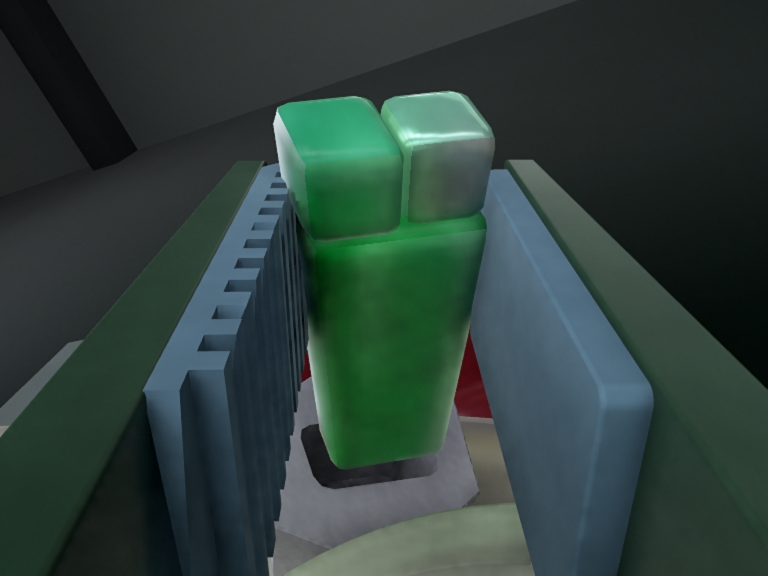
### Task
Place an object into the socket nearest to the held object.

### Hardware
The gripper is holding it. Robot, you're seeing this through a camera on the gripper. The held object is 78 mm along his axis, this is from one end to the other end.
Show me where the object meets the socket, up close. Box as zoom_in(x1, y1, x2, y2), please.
zoom_in(170, 156, 590, 576)
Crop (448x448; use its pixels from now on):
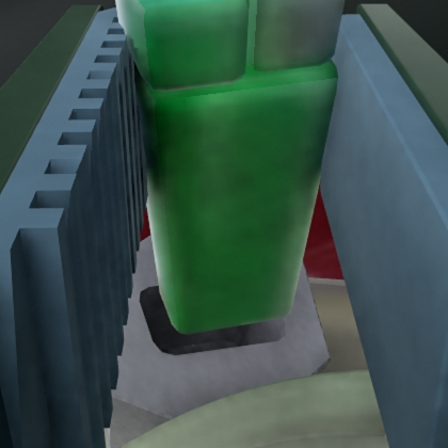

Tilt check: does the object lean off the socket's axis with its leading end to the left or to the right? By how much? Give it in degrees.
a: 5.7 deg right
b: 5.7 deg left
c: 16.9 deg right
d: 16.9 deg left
a

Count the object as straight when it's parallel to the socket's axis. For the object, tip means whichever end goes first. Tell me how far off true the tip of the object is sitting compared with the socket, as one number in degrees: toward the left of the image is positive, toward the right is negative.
-5.7°

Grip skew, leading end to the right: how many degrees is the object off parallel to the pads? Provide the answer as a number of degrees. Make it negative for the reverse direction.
-1.2

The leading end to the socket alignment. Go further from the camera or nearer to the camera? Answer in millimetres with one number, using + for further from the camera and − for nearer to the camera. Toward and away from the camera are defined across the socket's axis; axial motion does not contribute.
-1.0

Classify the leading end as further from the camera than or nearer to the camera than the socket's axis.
Further
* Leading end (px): (225, 304)
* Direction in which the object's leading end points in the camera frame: [-0.03, 0.59, 0.81]
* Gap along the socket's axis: 3.2 mm
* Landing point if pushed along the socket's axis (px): (222, 311)
